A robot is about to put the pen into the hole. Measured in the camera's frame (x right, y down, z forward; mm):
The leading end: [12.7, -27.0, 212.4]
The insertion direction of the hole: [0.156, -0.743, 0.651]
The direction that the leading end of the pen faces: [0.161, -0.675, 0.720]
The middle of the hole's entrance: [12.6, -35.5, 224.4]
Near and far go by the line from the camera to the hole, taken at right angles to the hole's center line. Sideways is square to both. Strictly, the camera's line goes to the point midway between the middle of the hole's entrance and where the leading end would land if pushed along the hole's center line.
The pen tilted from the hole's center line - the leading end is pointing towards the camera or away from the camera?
Away

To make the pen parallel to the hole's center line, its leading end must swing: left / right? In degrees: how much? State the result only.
Left, 0.9°

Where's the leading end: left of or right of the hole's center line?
Right

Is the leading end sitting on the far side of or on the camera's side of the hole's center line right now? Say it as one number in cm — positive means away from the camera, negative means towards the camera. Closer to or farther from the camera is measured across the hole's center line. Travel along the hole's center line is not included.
-0.37
